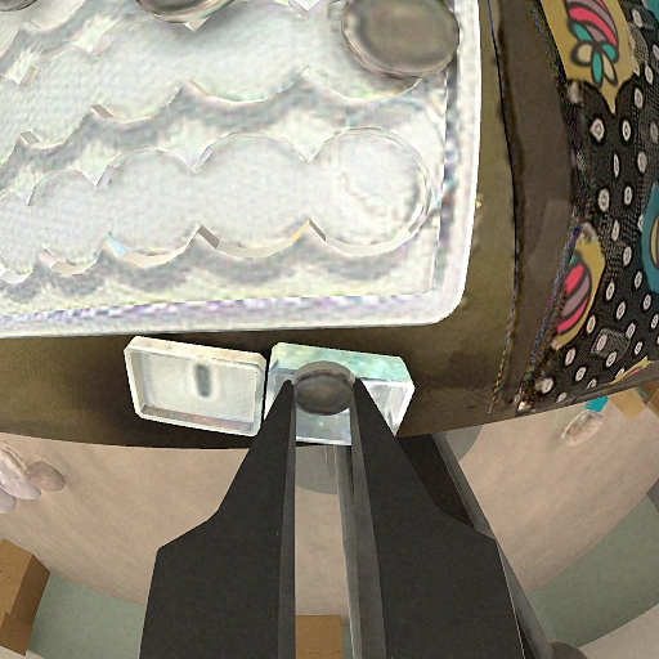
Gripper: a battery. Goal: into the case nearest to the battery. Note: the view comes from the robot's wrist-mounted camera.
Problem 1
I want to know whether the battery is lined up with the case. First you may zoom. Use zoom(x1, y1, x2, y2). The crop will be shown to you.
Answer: zoom(170, 200, 480, 510)
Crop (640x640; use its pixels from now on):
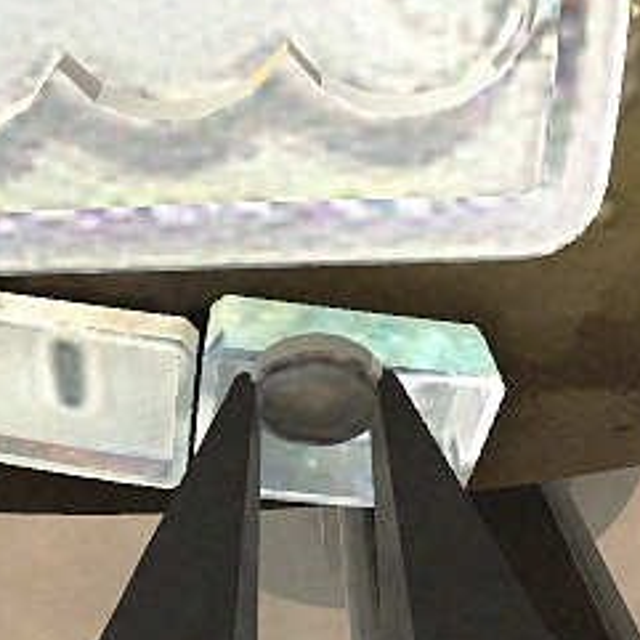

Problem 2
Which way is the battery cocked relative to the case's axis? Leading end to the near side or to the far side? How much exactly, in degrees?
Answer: 8° to the near side

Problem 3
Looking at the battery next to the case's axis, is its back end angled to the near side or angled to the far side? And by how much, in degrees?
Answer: 8° to the far side

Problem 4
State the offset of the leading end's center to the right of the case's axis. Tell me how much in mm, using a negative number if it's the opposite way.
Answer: -2.0

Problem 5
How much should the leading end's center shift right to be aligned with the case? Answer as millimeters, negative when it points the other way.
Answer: 2.0

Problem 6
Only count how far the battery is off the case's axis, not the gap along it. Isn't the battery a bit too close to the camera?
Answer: Yes

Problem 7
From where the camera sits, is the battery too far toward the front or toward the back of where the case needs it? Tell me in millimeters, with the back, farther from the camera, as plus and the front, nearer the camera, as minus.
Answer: -8.4 mm

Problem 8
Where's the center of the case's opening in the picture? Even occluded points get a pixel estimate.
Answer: (343, 439)

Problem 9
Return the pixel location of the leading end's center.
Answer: (315, 377)

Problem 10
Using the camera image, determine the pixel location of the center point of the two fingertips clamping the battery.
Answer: (314, 377)

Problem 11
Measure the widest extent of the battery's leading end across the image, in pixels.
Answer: 136

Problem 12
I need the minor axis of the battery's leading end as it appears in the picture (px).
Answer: 96

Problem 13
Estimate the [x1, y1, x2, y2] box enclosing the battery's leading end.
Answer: [248, 326, 383, 422]

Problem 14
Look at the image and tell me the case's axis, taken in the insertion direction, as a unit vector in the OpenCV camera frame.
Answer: [-0.06, -0.47, 0.88]

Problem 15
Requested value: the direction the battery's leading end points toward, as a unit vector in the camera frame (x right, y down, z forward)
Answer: [-0.03, -0.59, 0.81]

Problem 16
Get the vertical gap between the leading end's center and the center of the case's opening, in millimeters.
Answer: 1.2

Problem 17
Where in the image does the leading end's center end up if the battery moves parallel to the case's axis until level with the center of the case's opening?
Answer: (315, 369)

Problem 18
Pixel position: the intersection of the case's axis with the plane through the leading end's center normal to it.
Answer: (344, 448)
